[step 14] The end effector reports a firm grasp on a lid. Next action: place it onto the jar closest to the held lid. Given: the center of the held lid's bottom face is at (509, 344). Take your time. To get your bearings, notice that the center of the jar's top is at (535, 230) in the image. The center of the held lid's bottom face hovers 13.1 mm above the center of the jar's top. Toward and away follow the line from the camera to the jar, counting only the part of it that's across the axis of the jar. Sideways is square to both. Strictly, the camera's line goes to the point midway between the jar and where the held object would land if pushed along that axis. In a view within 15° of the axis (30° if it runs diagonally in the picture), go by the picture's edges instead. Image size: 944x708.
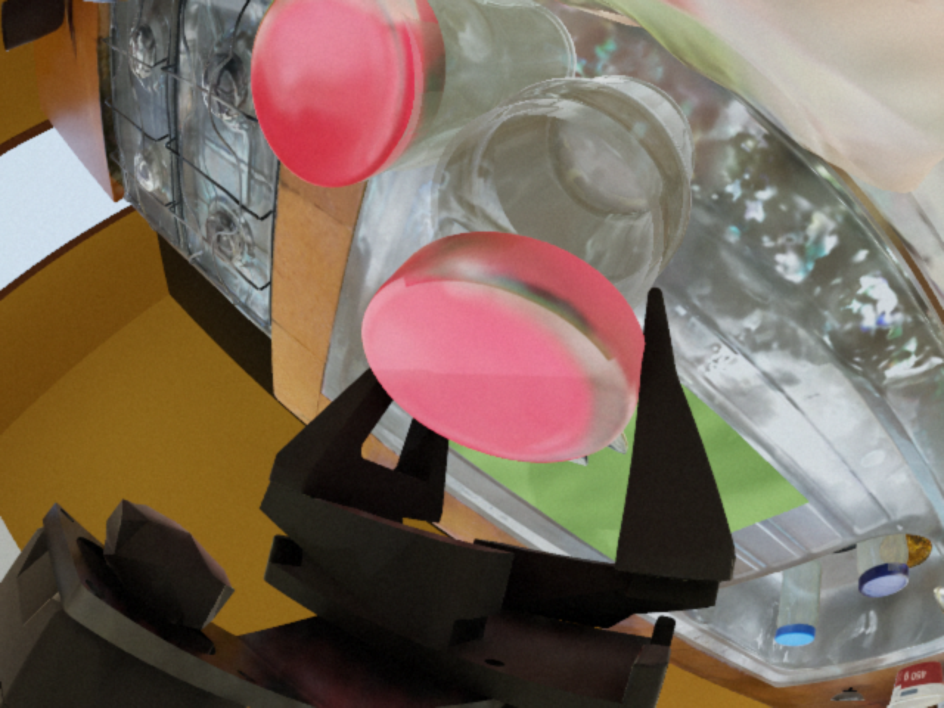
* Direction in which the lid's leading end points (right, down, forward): [0.38, -0.69, 0.62]
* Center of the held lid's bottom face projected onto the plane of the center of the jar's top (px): (527, 318)
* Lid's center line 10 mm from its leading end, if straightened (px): (492, 366)

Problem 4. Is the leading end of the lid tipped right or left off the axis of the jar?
Left

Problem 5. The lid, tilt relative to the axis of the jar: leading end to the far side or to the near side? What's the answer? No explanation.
Near side

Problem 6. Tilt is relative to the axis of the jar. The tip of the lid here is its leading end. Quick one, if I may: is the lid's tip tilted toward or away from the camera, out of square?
Toward

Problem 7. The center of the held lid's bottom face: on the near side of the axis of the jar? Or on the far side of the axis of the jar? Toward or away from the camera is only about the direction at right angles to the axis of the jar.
Far side
